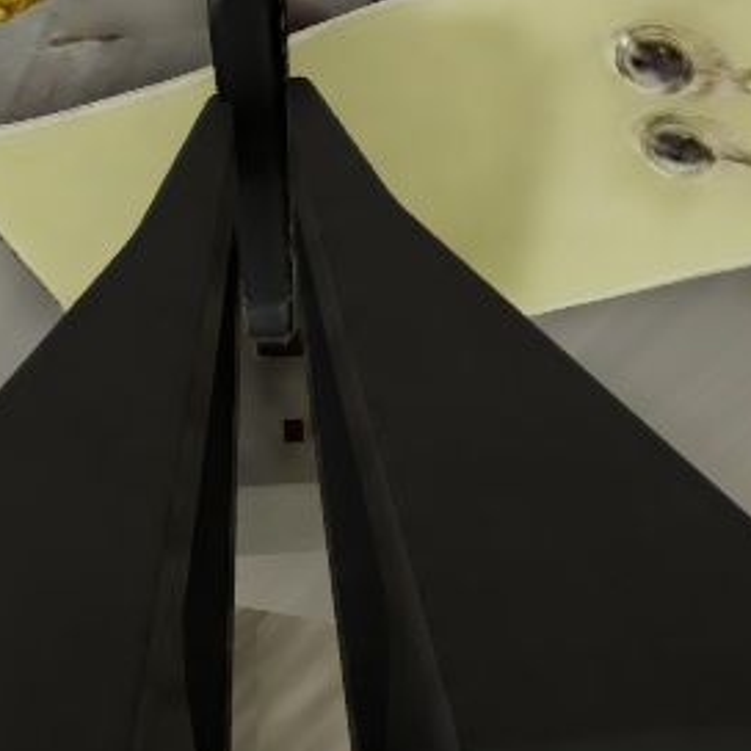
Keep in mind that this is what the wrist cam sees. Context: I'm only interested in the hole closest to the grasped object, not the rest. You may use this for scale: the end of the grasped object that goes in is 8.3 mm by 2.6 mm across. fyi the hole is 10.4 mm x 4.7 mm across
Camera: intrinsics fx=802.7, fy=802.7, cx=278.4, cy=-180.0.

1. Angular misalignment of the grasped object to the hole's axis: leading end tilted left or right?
Right
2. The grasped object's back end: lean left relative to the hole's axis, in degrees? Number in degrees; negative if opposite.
3
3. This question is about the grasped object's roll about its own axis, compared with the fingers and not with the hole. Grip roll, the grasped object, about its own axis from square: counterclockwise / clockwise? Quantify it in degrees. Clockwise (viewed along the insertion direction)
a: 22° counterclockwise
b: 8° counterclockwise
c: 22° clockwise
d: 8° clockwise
d
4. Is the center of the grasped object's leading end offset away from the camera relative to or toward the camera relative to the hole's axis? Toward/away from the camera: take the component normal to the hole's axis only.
Toward
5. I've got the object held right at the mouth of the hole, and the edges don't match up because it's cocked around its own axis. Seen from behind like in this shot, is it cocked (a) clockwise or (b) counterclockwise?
a
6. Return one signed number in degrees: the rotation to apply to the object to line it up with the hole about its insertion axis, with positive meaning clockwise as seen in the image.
-8
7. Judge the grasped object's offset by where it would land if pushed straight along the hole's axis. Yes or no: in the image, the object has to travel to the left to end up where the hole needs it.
No
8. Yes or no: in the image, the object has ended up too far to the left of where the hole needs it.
Yes
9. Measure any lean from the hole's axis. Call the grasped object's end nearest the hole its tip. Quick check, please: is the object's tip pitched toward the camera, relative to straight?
No
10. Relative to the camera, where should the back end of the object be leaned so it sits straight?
Away from the camera
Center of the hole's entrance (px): (286, 343)
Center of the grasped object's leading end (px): (271, 341)
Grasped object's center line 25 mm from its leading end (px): (267, 265)
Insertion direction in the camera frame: [-0.04, 0.90, 0.44]
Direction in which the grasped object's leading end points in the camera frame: [0.02, 0.83, 0.55]
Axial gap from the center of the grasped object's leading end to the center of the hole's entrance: 1.8 mm
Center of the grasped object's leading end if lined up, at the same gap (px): (287, 336)
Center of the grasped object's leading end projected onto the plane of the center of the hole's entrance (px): (271, 347)
